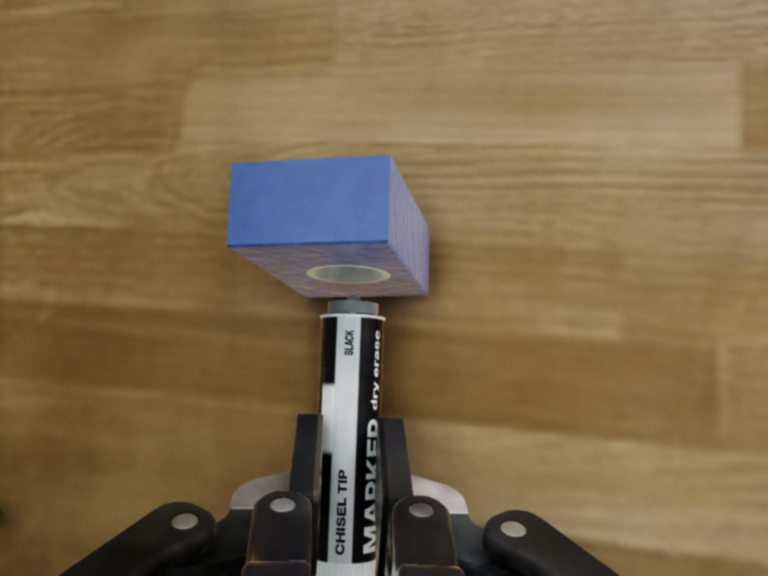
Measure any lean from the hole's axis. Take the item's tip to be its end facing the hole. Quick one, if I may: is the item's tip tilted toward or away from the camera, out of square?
Toward
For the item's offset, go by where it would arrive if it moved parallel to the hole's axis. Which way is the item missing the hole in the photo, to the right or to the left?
It's missing it to the right.
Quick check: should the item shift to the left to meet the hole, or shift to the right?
It should shift to the left.
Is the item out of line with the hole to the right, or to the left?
right
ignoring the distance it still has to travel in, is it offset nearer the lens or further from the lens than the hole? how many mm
further from the lens, 6 mm
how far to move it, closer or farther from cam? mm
closer, 6 mm
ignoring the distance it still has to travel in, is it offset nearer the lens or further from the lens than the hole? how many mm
further from the lens, 6 mm
